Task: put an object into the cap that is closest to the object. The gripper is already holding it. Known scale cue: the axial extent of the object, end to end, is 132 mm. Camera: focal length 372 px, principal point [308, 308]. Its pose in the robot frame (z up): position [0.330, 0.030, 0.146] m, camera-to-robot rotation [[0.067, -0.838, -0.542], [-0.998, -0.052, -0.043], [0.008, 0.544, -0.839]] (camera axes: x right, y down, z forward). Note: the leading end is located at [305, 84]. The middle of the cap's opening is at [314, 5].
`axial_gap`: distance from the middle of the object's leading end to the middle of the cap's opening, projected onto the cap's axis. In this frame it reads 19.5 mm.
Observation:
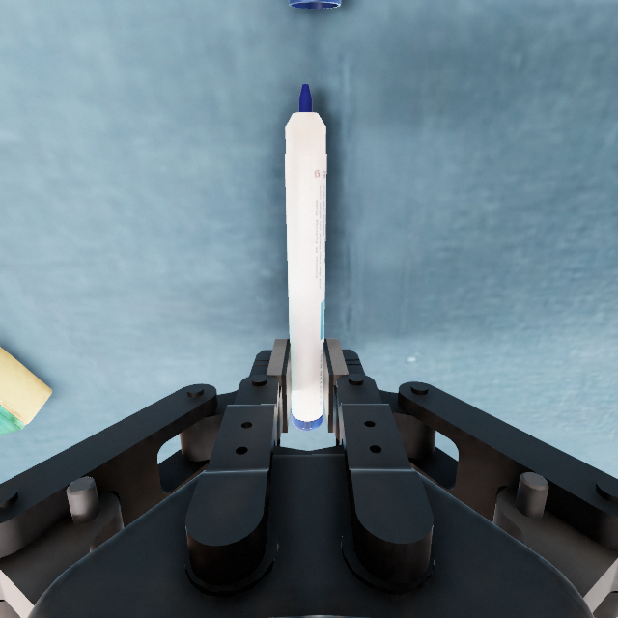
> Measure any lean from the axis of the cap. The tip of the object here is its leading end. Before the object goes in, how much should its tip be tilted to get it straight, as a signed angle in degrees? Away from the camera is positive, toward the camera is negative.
-10°
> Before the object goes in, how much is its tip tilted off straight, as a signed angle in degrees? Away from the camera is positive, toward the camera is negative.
+10°
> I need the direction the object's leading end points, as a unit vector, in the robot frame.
[0.98, 0.07, -0.17]
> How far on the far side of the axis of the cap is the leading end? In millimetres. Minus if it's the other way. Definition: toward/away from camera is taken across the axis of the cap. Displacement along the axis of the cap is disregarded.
-2.1
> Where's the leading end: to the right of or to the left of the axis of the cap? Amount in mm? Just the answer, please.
2.7 mm left
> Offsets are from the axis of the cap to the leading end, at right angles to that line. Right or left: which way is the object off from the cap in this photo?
It's off to the left.
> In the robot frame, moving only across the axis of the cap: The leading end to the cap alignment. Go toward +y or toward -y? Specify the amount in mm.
2.8 mm -y
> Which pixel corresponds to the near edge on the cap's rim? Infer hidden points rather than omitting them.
[315, 2]
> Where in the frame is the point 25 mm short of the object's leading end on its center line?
[305, 169]
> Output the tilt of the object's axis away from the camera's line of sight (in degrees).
82
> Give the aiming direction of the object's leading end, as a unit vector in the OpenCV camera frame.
[0.00, -0.92, -0.39]
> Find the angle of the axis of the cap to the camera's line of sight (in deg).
84
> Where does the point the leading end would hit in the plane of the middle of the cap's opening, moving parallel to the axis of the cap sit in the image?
[305, 4]
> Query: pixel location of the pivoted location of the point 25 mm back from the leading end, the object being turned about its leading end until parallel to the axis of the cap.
[305, 167]
